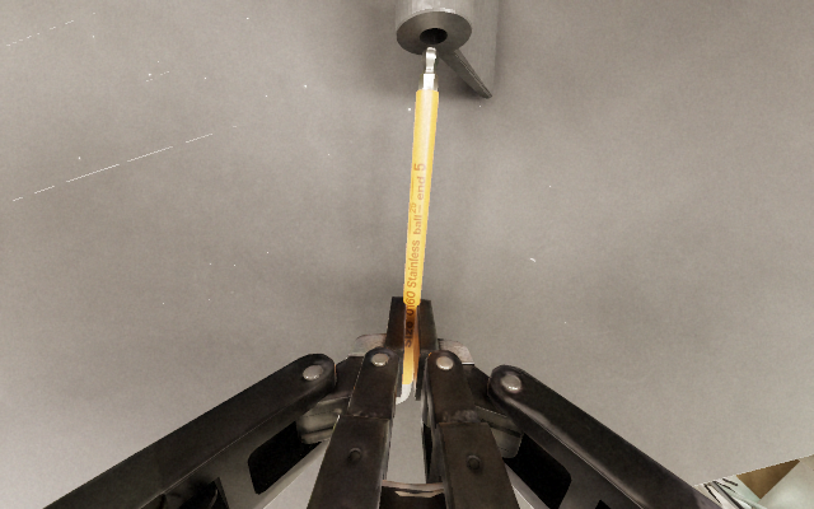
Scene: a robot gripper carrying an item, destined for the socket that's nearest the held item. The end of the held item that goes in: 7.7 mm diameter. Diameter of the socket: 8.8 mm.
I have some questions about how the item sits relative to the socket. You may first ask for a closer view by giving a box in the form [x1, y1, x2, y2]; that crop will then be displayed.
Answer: [360, 0, 490, 130]
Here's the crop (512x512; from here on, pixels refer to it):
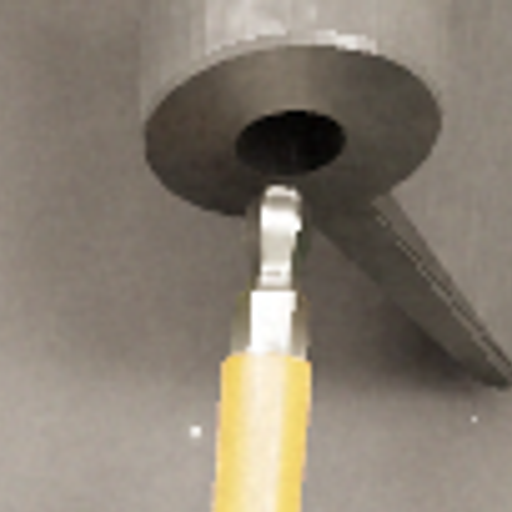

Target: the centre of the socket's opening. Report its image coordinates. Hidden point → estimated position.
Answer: [289, 144]

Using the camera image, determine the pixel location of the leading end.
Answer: [280, 195]

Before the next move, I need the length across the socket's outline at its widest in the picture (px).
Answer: 112 px

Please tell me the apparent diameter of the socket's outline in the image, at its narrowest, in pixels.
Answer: 64 px

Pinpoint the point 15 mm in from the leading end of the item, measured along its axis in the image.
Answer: [264, 406]

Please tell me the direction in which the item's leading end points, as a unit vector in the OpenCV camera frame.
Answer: [0.06, -0.93, -0.36]

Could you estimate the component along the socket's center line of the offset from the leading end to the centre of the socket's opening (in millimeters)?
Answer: 2.5 mm

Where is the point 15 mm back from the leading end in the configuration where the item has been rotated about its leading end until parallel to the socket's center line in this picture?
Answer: [278, 401]

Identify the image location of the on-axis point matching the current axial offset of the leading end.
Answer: [289, 181]

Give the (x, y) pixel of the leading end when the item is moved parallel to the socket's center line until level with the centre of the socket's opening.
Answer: [281, 159]

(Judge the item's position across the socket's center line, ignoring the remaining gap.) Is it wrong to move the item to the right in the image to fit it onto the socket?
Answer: No

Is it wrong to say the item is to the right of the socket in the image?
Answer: Yes

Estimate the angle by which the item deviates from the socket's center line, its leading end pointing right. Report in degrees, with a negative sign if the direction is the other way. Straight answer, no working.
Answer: 4.8

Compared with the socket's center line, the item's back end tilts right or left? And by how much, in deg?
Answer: Left, 4.8 degrees

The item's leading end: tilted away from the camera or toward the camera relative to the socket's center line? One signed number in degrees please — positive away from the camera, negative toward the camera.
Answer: -6.7

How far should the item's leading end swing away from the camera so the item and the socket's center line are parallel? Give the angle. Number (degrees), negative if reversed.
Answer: 6.7
